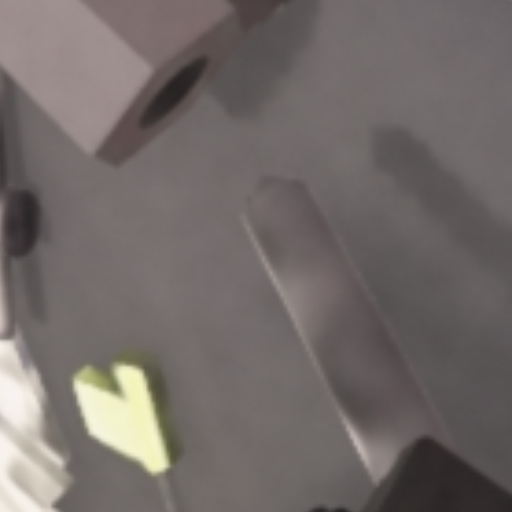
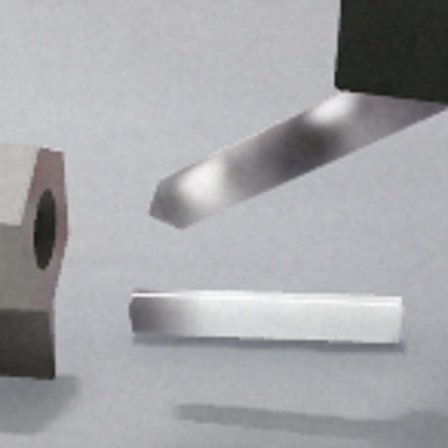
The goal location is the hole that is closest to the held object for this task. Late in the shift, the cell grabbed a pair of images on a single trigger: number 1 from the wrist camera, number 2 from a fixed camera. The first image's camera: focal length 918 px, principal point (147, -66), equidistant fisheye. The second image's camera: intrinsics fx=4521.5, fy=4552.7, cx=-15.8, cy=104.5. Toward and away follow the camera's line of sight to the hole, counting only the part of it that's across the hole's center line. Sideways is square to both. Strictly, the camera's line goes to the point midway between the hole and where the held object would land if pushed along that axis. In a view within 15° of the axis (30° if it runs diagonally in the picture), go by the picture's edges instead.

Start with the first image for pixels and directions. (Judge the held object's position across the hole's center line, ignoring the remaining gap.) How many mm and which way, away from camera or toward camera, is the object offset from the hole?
3.5 mm toward the camera.
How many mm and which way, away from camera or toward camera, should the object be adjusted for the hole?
3.5 mm away from the camera.
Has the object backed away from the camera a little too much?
No
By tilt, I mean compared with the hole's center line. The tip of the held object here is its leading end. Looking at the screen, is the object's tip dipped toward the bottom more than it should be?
No
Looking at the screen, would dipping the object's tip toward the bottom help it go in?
Yes
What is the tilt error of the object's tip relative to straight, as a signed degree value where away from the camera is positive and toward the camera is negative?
+22.1°
